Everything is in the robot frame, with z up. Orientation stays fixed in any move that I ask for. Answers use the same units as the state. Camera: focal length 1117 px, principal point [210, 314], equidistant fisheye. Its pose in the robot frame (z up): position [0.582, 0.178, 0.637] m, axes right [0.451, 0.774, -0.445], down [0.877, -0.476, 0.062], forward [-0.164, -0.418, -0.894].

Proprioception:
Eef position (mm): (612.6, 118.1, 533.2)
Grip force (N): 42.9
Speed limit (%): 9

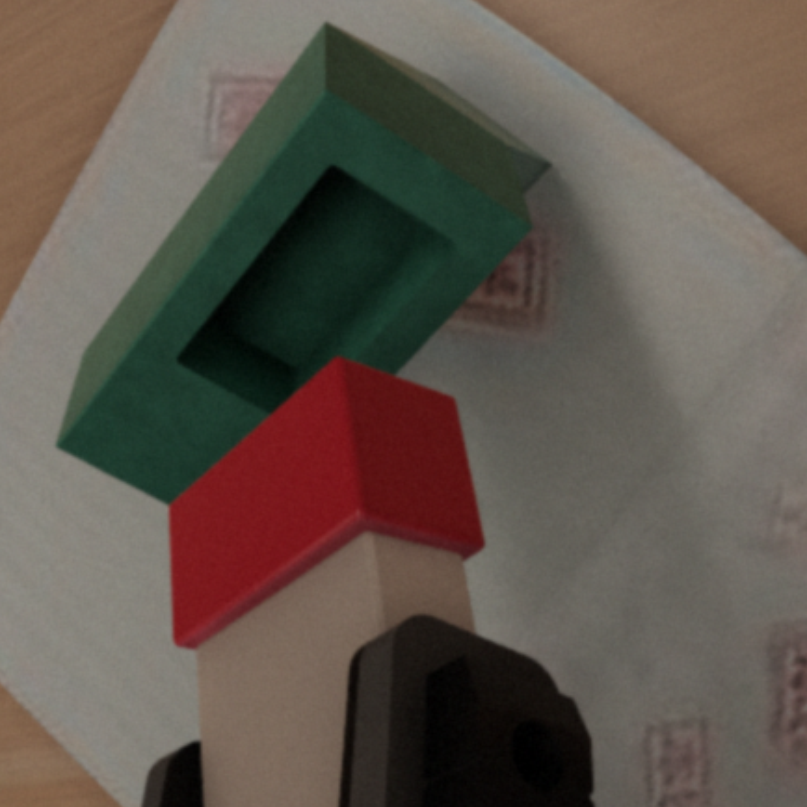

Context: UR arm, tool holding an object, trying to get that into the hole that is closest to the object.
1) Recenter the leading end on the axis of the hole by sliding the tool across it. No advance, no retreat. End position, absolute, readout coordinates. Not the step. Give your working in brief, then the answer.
Now at (612.6, 118.1, 533.2)
Move by (-0.2, 0.5, 0.2)
x: 612.6 - 0.2 = 612.4
y: 118.1 + 0.5 = 118.6
z: 533.2 + 0.2 = 533.4
=> (612.4, 118.6, 533.4)
